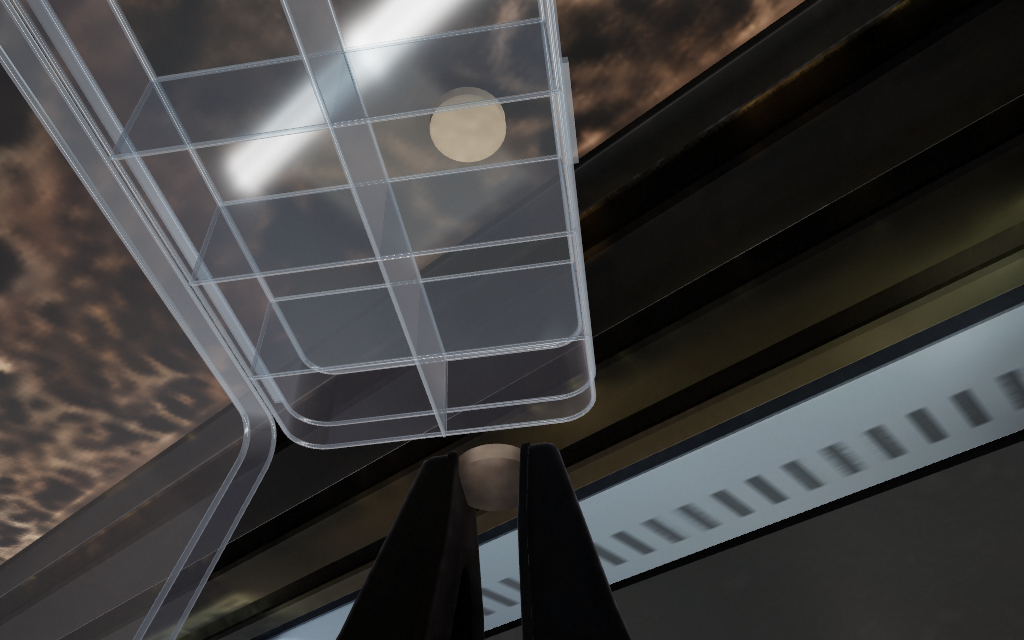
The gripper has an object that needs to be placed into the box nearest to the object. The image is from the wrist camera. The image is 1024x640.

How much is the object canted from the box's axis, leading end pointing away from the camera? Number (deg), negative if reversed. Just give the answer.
+7

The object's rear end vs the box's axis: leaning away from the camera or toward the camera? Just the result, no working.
toward

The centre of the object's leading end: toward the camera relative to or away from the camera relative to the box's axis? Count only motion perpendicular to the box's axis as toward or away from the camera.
away

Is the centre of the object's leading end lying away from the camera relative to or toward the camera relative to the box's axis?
away

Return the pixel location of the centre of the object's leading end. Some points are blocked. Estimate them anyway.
[495, 464]

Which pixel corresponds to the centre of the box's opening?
[489, 300]

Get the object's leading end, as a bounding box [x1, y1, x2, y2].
[453, 436, 537, 489]

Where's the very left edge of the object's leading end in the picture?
[452, 465]

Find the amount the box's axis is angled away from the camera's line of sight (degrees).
47°

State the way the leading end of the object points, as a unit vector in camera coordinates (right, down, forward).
[-0.03, -0.66, 0.75]

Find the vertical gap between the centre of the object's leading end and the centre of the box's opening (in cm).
3.06 cm

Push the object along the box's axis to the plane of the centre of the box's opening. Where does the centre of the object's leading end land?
[490, 306]
